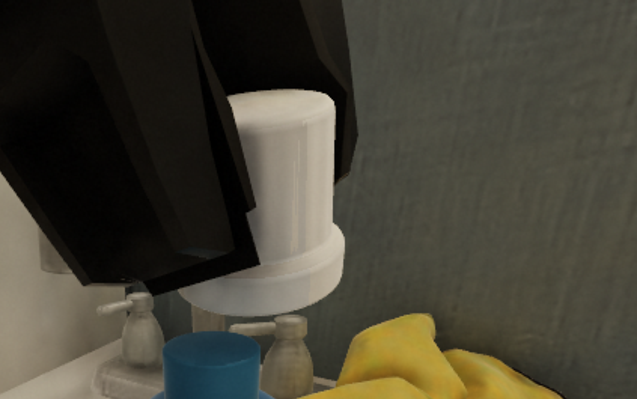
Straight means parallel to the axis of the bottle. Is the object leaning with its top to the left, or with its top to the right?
Top to the left
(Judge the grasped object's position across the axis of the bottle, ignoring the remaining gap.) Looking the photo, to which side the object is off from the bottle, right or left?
Right
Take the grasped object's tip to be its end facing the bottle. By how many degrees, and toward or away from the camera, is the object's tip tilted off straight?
12.7 degrees, away from the camera.
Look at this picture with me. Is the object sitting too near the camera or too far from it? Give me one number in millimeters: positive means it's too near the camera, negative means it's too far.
-6 mm
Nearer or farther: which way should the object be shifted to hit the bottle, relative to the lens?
Nearer
